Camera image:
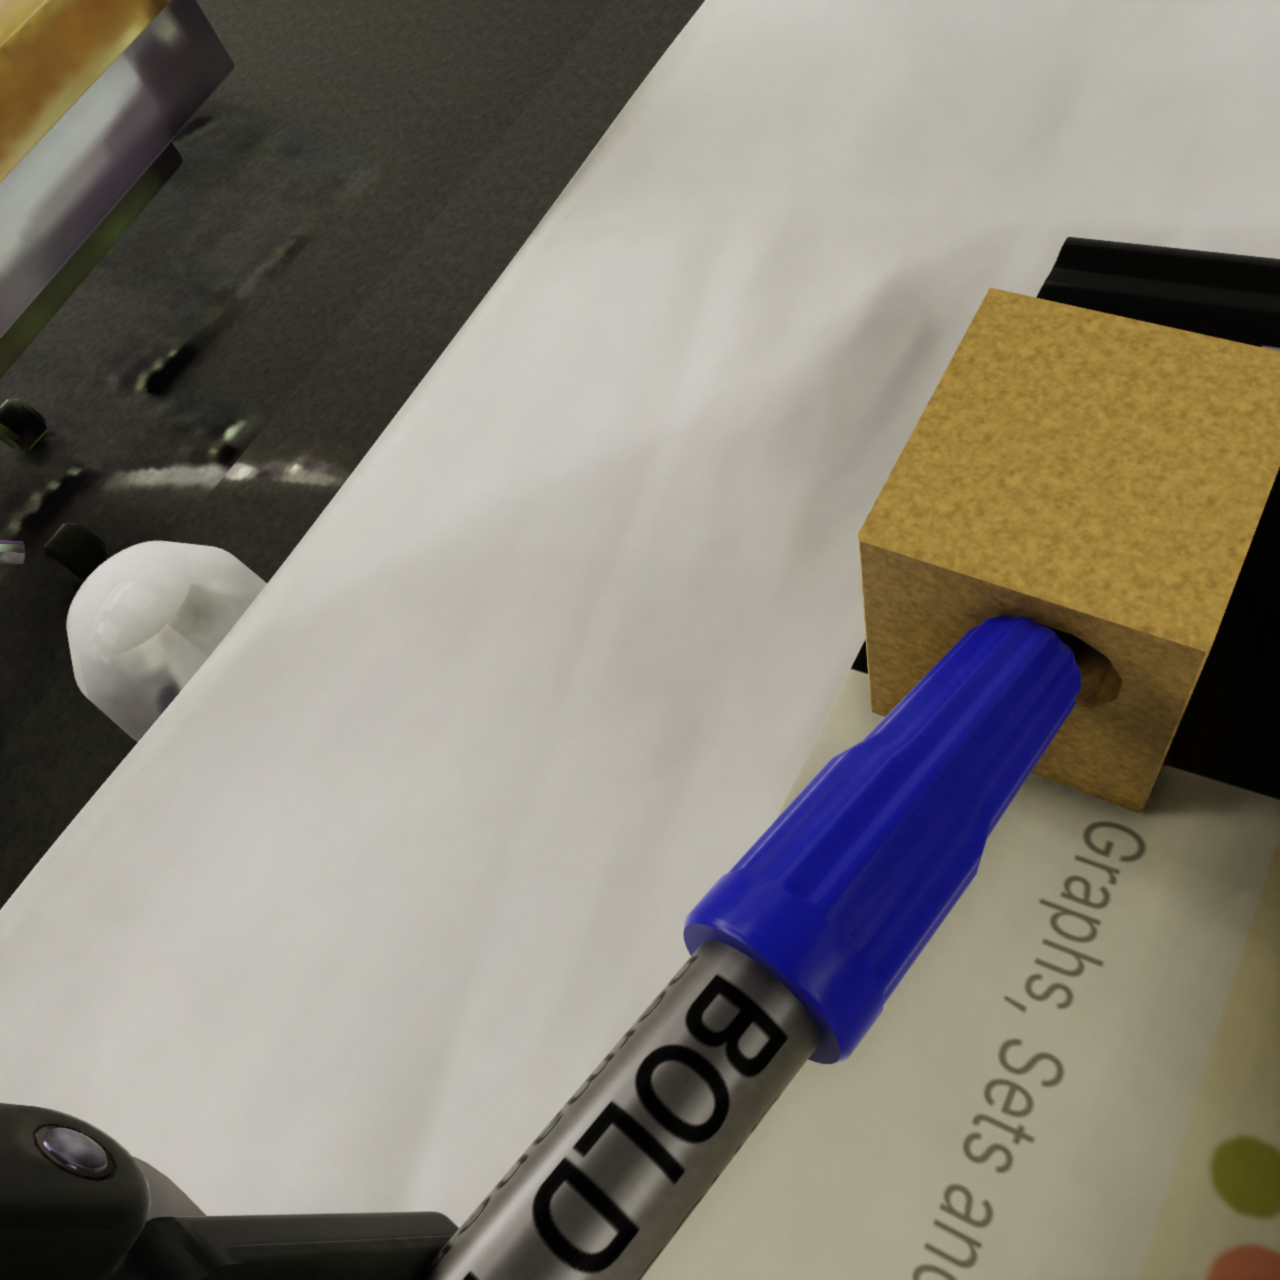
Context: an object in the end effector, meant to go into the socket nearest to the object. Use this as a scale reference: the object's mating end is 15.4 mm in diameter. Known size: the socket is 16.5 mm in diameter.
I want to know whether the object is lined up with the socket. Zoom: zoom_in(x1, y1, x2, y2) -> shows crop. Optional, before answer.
zoom_in(530, 450, 1280, 1200)
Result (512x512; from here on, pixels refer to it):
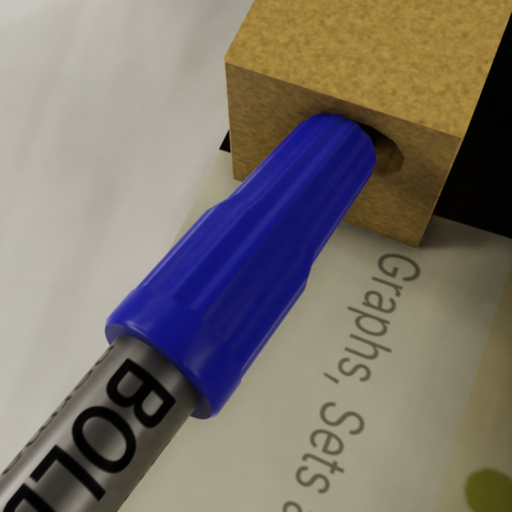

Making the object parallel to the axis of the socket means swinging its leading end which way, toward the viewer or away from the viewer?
Toward

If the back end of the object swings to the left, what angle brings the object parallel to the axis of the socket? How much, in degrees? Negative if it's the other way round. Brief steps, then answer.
Leading end at [341, 140]
50 mm back along its center line: [156, 371]
If it were straight, that would be at [215, 425]
The difference has a component of 73.4 px to the left
At about 7.42 px/mm, that's 73.4 / 7.42 = 9.9 mm
Its back end leans asin(9.9 / 50) = 11° that way, so its leading end points to the right
Answer: -11

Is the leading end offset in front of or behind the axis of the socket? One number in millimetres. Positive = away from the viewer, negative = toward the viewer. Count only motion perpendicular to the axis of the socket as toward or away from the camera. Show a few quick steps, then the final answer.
Leading end at [341, 140], socket at [352, 146]
Gap along the axis ≈ 1.6 mm
Pushed straight in, it lands at [345, 132]
Its miss has a component of 10.3 px toward the viewer
Scale that way ≈ 2.96 px/mm
Offset = 10.3 / 2.96 = 3.5 mm
Answer: -3.5
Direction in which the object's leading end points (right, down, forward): [0.65, -0.63, 0.43]
